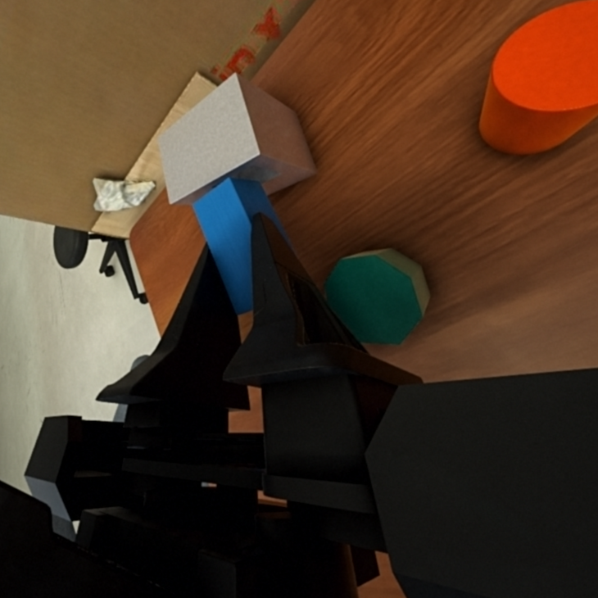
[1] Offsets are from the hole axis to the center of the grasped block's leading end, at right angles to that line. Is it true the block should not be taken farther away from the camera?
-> No
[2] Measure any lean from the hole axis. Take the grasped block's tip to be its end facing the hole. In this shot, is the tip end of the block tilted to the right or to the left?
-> It's tilted to the left.
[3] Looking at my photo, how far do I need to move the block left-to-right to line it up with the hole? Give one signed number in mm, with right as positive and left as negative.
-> +13.0 mm
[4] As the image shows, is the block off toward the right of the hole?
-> No
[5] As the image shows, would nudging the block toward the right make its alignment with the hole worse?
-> No
